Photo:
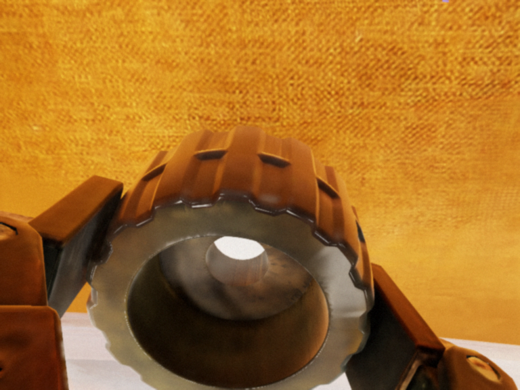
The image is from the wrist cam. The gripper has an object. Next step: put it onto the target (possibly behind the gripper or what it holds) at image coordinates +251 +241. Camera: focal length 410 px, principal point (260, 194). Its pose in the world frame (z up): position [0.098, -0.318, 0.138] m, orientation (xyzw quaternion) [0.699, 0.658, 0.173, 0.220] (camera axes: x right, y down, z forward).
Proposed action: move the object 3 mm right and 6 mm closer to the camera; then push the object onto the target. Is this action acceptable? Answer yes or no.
No. That move goes the wrong way. Swing the object's back end 5° farther from the camera, pivoting on its leading end. Move the object 3 mm right and 6 mm farther from the camera. Then guide it straight on.

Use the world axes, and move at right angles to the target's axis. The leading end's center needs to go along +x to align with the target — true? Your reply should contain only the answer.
Yes

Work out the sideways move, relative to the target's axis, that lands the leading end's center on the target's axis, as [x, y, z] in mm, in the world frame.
[6.6, 2.0, 0.0]

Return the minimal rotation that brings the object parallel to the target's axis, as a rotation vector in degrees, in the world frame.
[0, 5, 0]

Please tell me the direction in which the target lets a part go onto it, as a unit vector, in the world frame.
[0.00, 0.00, -1.00]

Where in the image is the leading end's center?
(241, 234)

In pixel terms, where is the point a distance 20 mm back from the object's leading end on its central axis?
(233, 283)

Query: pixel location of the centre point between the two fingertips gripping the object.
(230, 252)

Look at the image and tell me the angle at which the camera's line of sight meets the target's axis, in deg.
39

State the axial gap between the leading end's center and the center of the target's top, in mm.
5

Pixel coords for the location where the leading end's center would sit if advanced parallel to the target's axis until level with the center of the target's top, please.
(242, 223)
